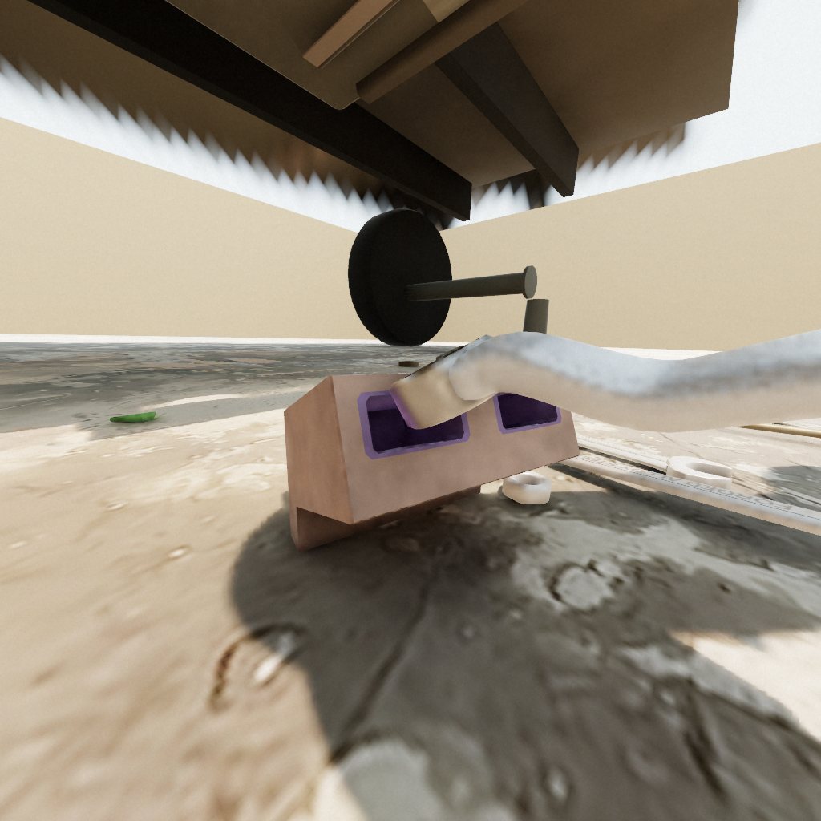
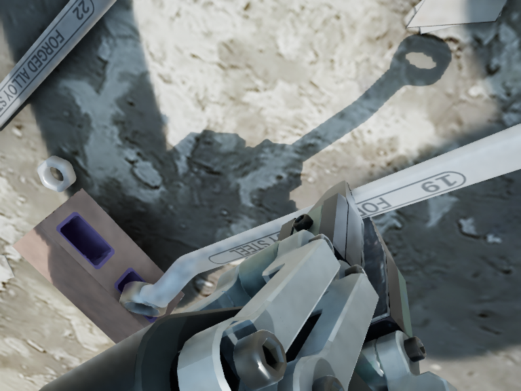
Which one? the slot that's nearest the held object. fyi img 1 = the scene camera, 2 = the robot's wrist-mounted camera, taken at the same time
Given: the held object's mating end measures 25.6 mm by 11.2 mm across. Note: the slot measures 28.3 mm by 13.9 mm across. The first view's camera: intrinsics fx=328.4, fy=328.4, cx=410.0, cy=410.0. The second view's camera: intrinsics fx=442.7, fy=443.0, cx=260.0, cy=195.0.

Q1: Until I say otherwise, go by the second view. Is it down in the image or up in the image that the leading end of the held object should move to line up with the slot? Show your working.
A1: Leading end at (134, 302), slot at (141, 295)
Gap along the axis ≈ 0.6 mm
Pushed straight in, it lands at (133, 302)
Its miss has a component of 5.0 px down in the image
Scale that way ≈ 1.75 px/mm
Offset = 5.0 / 1.75 = 2.9 mm
Answer: Up
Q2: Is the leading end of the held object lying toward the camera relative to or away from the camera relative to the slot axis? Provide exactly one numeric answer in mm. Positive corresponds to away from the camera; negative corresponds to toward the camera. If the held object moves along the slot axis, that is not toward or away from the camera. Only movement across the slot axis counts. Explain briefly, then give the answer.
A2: The second view: leading end at (134, 302), slot at (141, 295)
The first view: leading end at (418, 394), slot at (419, 418)
Let g be the gap along the axis, d the offset away from the second view's camera, and s the offset downward in the second view
s ≈ 2.8 mm
In the second view it looks -4.8 mm out along the axis: 0.48 g + 0.88 d - 0.01 s = -4.8
In the first view it looks 1.3 mm out along the axis: 0.57 g - 0.5 d - 0.66 s = 1.3
Solving: g = 0.5 mm, d = -5.7 mm
Answer: -5.7
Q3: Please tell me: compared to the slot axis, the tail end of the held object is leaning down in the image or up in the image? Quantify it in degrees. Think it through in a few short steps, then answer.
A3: Leading end at (134, 302)
50 mm back along its center line: (181, 288)
If it were straight, that would be at (181, 287)
The difference has a component of 0.4 px down in the image
At about 2.05 px/mm, that's 0.4 / 2.05 = 0.2 mm
Its tail end leans asin(0.2 / 50) = 0° that way
Answer: 0°
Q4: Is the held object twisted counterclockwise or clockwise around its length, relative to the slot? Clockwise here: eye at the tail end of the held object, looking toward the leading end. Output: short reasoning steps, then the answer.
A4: Across its leading end, its midline runs from (130, 311) to (137, 293)
Matched to the slot, that would run from (128, 310) to (140, 295)
So it's rolled about 22° counterclockwise
Answer: Counterclockwise
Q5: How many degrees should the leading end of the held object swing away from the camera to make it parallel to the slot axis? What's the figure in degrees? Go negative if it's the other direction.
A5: 0
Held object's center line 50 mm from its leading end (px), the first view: (627, 316)
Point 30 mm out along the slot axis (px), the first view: (511, 395)
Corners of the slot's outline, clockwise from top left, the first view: (364, 396), (456, 389), (465, 438), (374, 455)
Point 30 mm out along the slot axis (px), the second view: (167, 286)
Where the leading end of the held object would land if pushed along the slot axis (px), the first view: (416, 394)
